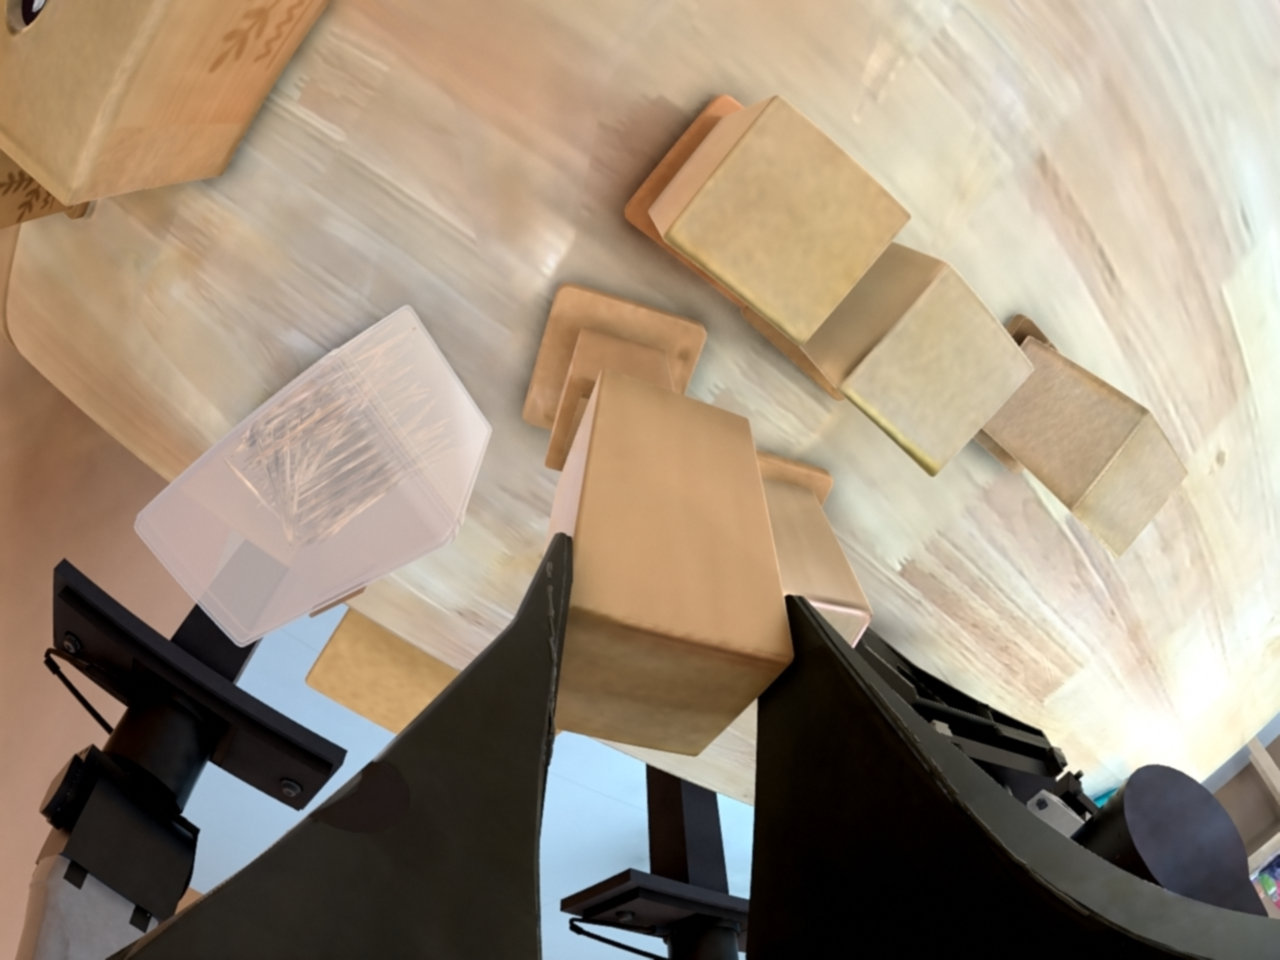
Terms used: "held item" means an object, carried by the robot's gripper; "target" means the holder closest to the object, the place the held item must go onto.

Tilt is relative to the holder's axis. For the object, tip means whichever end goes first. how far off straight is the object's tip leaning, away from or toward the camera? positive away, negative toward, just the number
-8.7°

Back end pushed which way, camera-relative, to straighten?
Toward the camera.

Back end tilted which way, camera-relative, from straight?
Away from the camera.

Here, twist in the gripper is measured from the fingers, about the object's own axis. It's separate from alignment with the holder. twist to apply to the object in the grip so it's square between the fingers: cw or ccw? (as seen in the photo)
ccw

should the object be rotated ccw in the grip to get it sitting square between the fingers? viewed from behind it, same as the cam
yes

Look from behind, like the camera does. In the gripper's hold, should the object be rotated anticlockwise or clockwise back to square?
It should be rotated anticlockwise by 1.6 degrees.

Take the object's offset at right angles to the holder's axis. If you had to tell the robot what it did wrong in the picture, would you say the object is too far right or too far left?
I'd say it's too far right.

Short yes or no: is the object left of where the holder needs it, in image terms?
No

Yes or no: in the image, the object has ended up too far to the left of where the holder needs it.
No

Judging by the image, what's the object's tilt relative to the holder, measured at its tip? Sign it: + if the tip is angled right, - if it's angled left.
3.1°

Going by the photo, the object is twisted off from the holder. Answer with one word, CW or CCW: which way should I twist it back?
CCW

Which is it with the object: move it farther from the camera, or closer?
Move it closer to the camera, 2 mm.

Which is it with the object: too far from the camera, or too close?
Too far from the camera, 2 mm.

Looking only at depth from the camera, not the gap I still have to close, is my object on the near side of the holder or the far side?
It's on the far side.
